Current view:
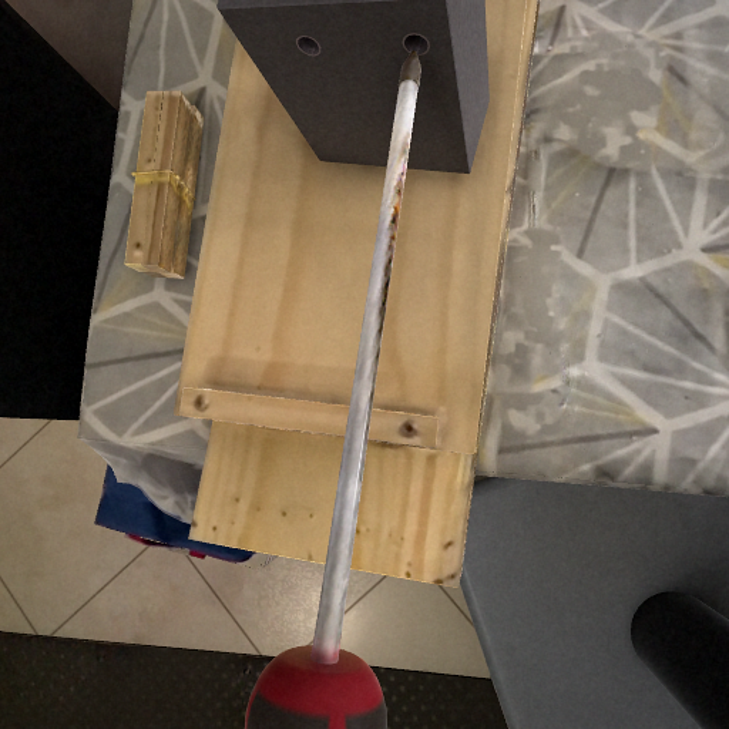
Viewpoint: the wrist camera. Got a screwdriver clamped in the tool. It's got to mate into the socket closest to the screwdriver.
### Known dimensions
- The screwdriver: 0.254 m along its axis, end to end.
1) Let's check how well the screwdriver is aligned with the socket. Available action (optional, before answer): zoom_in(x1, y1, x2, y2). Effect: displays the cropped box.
zoom_in(350, 0, 560, 210)
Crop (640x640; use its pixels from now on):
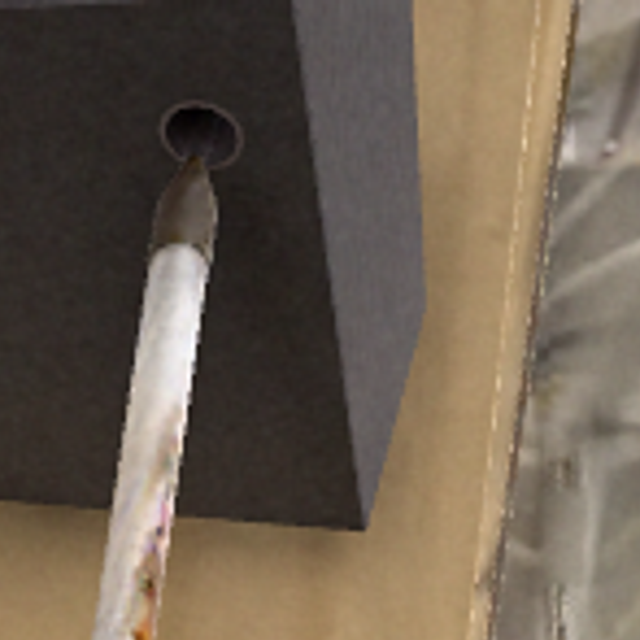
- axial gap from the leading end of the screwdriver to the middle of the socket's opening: 5.7 mm
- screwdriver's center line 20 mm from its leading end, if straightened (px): [134, 368]
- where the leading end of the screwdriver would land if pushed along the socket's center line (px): [209, 104]
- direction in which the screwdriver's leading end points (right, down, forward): [0.12, -0.95, 0.30]
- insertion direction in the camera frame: [0.27, -0.96, 0.07]

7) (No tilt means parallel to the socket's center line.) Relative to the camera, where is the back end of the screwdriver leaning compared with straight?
Toward the camera

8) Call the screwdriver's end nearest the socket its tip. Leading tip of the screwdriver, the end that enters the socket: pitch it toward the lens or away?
Toward the lens
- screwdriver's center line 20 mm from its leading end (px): [173, 334]
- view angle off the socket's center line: 50 degrees

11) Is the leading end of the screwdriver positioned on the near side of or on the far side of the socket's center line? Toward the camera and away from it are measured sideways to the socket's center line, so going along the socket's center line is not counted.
near side

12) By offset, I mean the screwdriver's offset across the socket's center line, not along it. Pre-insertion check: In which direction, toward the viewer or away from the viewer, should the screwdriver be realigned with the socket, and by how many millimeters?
Away from the viewer, 3.6 mm
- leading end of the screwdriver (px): [193, 162]
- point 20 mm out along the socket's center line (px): [144, 335]
